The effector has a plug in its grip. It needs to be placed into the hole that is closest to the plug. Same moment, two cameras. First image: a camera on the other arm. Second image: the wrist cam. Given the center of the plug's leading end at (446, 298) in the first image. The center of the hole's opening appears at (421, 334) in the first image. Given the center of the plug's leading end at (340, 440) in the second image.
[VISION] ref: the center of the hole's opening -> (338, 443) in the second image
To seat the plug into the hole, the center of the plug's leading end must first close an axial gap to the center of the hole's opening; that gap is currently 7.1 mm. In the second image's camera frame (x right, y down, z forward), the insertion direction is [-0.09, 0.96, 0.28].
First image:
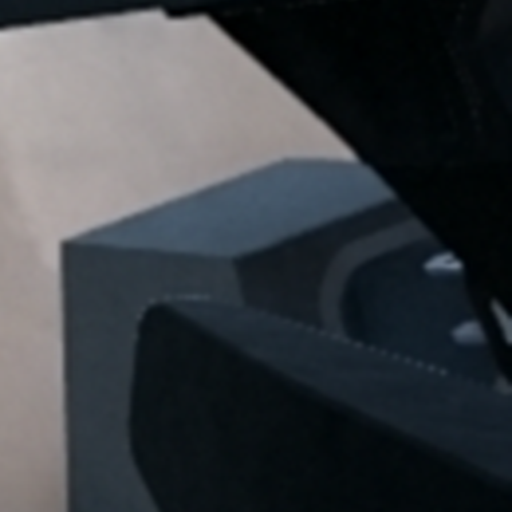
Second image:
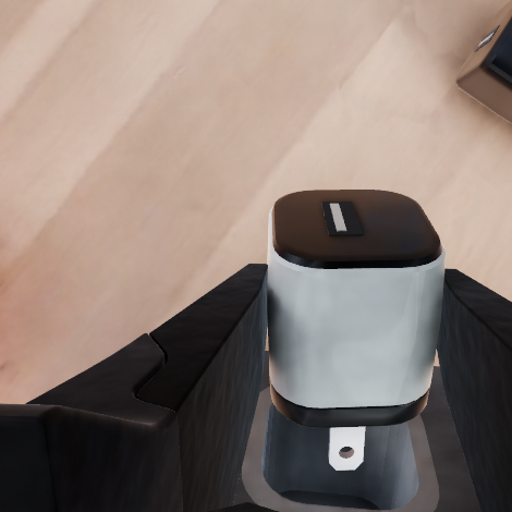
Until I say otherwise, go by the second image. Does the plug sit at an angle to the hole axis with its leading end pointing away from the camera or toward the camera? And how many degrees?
Away, 5°

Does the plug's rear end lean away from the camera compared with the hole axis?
No

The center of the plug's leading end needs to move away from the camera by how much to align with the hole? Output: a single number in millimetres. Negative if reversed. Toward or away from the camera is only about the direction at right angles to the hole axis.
+7.4

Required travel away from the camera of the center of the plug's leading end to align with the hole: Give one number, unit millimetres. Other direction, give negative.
+7.4

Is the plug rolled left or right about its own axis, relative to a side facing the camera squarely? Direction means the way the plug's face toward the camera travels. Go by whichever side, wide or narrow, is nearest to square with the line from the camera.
Right
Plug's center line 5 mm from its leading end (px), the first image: (471, 298)
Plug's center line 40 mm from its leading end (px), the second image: (350, 264)
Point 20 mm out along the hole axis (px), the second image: (349, 363)
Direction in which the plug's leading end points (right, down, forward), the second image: [-0.02, 0.94, 0.34]
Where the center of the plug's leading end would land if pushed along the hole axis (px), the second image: (337, 469)
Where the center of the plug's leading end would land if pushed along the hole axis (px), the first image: (412, 294)

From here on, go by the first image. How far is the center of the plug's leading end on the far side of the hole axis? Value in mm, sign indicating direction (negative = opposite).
-2.4

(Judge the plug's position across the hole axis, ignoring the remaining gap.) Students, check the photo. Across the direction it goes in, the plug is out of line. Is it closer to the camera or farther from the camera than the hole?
Closer
